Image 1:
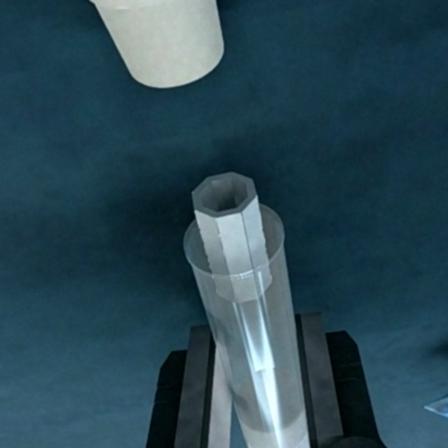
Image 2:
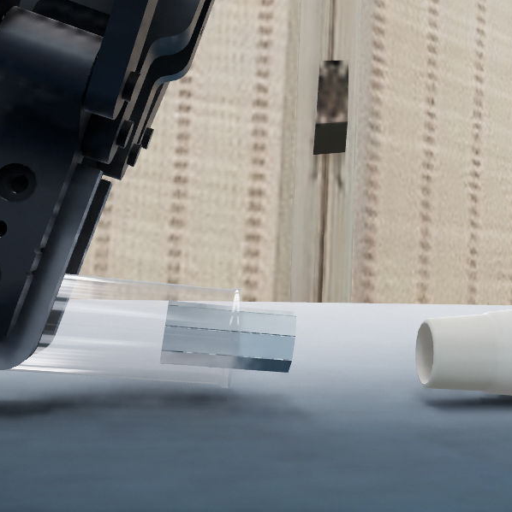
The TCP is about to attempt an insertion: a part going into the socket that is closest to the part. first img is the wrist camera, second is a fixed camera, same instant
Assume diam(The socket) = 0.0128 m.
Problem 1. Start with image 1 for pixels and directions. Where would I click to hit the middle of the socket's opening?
x=177, y=59
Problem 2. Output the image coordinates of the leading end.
x=224, y=194
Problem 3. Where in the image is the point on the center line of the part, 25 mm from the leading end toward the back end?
x=243, y=281
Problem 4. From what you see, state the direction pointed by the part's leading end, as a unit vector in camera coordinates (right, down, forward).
[-0.09, -0.75, -0.65]
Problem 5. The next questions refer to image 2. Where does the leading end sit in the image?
x=291, y=341
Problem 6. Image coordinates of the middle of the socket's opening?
x=424, y=353
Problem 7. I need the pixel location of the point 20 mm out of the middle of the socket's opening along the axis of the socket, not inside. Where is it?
x=331, y=354
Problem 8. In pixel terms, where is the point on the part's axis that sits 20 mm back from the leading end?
x=187, y=333
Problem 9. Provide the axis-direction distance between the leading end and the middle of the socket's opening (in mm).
28.3
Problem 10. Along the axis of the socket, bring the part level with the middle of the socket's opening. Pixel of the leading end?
x=425, y=341
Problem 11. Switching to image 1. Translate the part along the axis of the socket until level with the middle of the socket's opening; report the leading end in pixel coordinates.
x=181, y=68
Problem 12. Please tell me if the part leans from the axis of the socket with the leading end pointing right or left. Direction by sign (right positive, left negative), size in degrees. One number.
+4
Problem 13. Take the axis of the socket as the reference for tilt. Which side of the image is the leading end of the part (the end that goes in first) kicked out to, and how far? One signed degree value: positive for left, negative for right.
-4°
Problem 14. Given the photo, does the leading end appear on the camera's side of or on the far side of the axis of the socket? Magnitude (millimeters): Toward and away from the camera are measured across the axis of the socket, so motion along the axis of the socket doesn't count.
2.7 mm to the camera's side
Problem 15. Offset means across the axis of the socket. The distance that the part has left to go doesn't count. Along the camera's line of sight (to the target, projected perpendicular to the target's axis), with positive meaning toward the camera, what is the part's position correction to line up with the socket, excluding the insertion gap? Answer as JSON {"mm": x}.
{"mm": -2.7}
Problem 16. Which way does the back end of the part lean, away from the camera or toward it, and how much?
Toward the camera, 4 degrees.
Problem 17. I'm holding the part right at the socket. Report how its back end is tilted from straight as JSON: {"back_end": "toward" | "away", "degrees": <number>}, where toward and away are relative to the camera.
{"back_end": "toward", "degrees": 4}
